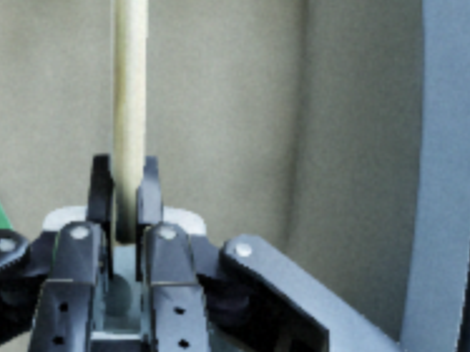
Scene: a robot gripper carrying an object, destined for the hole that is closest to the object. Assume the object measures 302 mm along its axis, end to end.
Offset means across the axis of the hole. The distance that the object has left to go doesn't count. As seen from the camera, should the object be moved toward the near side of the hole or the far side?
near
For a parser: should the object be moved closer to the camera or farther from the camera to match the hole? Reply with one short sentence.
It should be moved closer to the camera.
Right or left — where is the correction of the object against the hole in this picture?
Left
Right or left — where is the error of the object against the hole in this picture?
Right
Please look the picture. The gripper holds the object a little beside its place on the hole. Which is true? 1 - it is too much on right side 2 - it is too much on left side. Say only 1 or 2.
1
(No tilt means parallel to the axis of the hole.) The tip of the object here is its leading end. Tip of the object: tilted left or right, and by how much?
Right by 4°
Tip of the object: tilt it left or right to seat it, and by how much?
Left by 4°
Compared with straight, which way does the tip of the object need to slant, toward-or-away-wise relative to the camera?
Away from the camera
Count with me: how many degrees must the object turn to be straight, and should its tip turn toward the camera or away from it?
8 degrees, away from the camera.
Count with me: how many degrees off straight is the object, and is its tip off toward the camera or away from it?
8 degrees, toward the camera.
